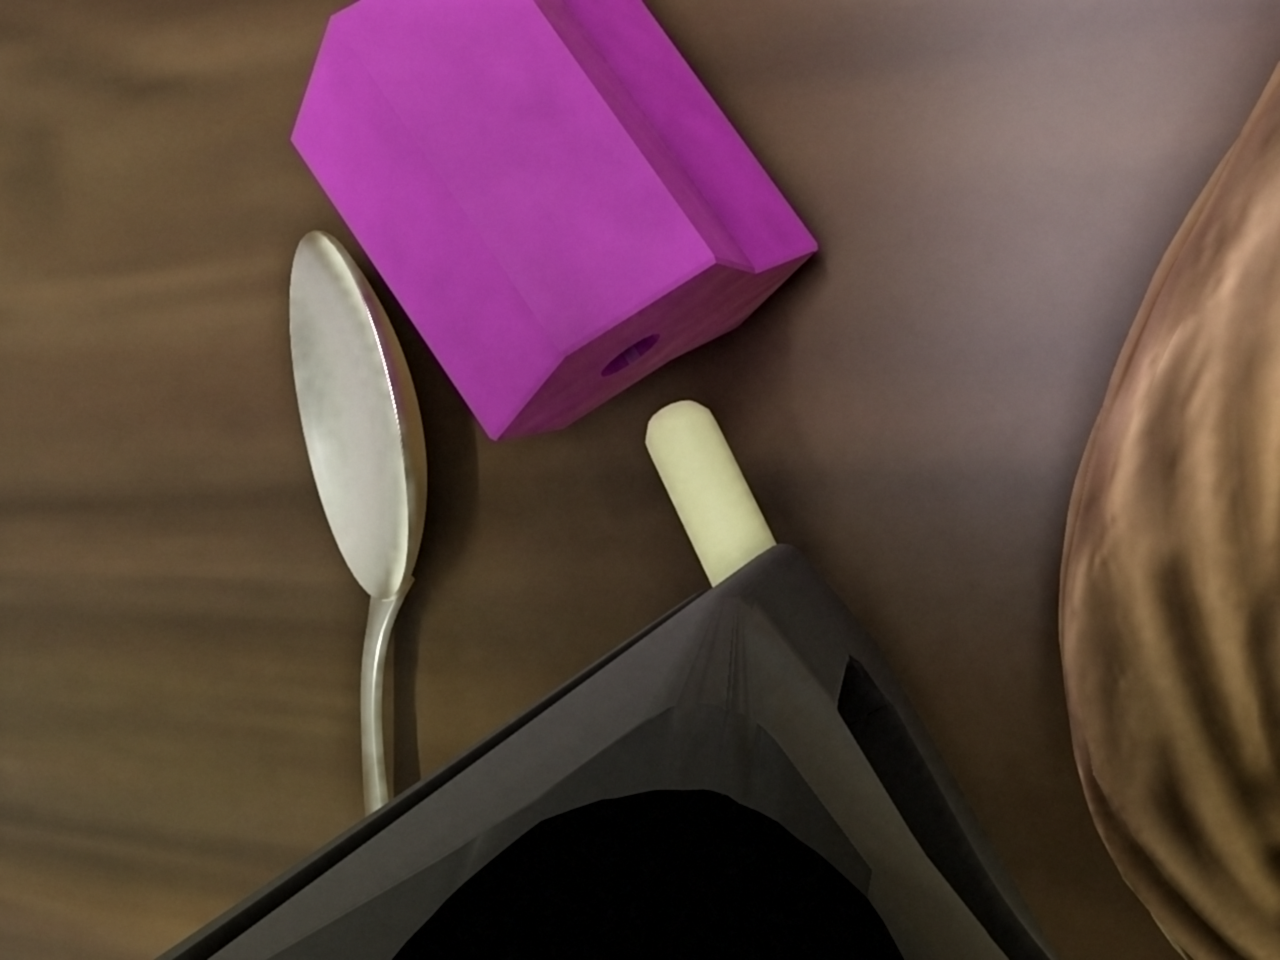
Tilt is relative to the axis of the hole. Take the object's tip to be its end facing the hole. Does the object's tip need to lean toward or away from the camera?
It needs to lean toward the camera.

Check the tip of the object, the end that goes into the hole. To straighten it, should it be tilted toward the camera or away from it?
Toward the camera

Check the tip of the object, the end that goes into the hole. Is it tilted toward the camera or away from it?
Away from it

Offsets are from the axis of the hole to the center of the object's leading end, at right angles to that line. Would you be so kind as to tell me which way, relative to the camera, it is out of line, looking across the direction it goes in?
Toward the camera

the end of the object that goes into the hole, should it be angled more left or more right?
left

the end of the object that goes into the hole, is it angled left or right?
right

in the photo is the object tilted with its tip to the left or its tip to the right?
right
